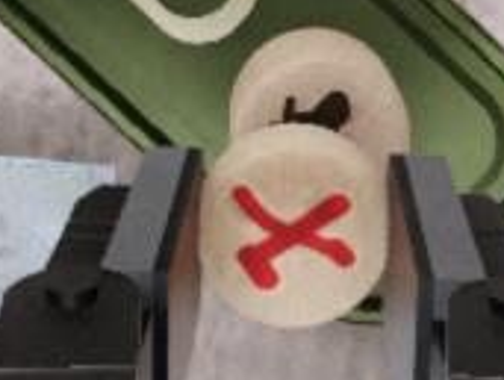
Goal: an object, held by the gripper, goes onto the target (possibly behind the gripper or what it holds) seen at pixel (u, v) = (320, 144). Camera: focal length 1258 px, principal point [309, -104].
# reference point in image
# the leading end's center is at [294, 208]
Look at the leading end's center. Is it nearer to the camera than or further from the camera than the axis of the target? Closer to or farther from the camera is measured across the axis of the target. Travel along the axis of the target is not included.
further
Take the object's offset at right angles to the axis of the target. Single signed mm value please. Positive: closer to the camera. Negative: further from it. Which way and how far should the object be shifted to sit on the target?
6
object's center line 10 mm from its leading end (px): [293, 240]
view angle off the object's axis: 22.3 deg
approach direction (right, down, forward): [-0.01, -0.07, 1.00]
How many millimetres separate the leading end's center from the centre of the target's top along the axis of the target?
Hard to tell when looking along the axis: roughly 1 to 19 mm. A side view would settle it.
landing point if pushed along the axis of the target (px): [294, 190]
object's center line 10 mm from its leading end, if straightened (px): [293, 234]
